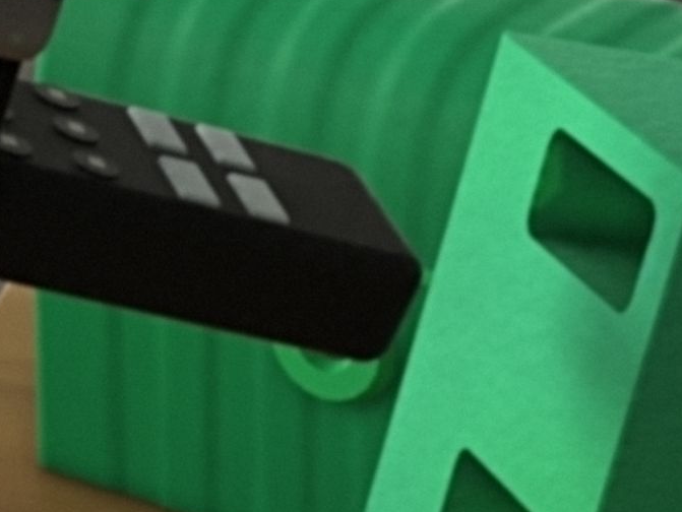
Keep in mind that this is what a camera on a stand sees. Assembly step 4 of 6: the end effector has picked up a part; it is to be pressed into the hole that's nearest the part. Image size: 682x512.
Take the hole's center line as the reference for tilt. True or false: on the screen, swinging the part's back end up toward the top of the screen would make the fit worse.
True
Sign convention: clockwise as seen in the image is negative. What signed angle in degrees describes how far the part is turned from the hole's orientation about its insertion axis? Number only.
-7
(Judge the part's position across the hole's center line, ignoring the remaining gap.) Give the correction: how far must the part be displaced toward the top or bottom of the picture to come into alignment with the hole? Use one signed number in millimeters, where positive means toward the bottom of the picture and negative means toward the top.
-10 mm
